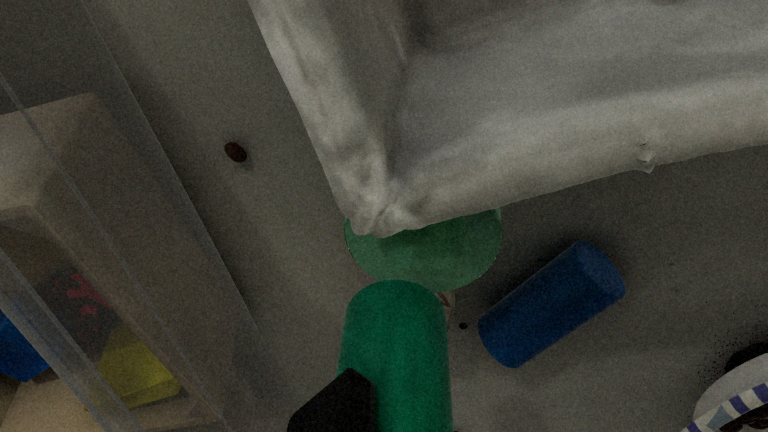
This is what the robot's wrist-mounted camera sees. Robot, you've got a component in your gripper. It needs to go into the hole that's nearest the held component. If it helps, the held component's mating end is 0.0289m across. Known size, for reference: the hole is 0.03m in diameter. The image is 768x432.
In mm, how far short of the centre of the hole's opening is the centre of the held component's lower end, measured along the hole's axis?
34.4 mm
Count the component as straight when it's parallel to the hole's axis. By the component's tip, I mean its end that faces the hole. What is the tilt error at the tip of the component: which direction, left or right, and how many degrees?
Left, 4°
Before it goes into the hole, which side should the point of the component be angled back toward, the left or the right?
It should be angled back toward the right.
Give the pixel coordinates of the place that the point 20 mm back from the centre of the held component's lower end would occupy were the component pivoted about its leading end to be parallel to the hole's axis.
[387, 376]
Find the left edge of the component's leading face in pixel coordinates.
[345, 314]
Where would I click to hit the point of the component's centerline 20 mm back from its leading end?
[393, 370]
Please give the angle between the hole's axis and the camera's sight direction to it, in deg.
40
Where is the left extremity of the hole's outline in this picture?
[375, 232]
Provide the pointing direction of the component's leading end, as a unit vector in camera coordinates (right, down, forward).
[0.04, -0.51, 0.86]
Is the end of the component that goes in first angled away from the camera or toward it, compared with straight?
away
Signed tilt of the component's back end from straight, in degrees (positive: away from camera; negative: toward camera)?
-7°
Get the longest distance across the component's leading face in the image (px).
101
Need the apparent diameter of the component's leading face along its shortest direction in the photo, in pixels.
77
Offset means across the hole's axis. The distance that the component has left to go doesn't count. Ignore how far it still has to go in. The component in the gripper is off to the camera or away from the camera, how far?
Away from the camera, 2.5 mm.
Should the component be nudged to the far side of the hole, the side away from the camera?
No
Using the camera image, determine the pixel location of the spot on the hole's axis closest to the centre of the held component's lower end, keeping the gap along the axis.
[413, 315]
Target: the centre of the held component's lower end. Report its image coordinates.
[395, 319]
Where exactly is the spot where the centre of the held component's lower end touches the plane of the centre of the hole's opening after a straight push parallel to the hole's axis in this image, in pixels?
[405, 241]
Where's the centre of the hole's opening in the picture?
[421, 237]
